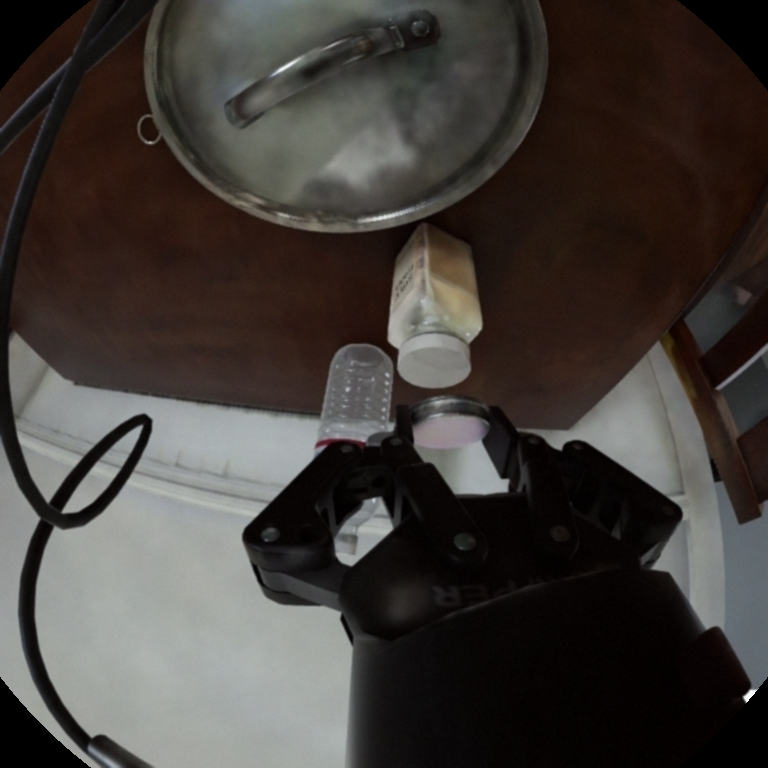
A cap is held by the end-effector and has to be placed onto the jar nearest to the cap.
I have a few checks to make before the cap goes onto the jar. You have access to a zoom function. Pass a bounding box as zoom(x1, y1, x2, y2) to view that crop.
zoom(380, 310, 550, 480)
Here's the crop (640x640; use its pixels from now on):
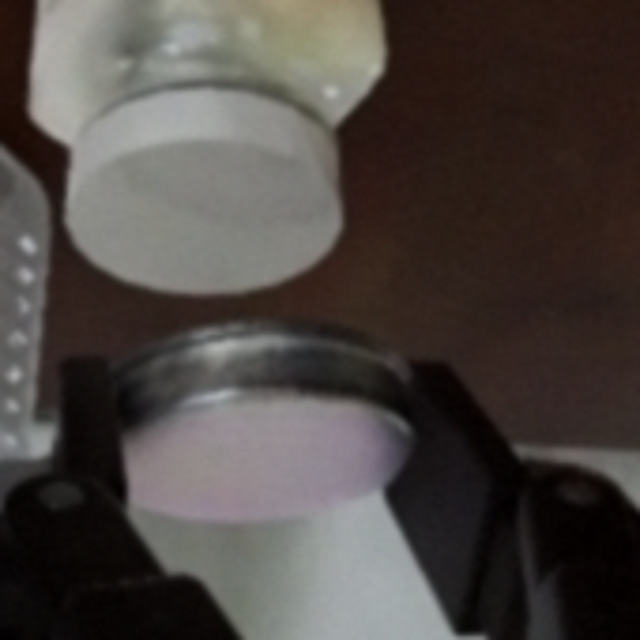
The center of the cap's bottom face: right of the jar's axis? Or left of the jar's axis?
right
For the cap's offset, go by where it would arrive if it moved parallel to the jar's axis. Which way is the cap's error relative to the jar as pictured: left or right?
Right
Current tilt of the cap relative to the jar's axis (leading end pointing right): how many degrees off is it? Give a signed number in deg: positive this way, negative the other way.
-3
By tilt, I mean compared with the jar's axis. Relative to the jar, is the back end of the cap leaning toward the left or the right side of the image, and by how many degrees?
Toward the right side, 3 degrees
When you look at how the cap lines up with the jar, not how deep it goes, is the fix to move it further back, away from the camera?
No
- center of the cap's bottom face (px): (253, 396)
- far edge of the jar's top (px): (207, 295)
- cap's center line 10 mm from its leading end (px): (257, 463)
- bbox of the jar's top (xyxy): [67, 139, 341, 294]
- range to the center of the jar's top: 17.5 cm
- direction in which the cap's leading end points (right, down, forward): [0.03, -0.85, 0.52]
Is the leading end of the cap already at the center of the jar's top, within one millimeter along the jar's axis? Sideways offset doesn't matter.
no
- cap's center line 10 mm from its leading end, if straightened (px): (253, 463)
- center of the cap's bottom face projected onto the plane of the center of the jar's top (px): (251, 264)
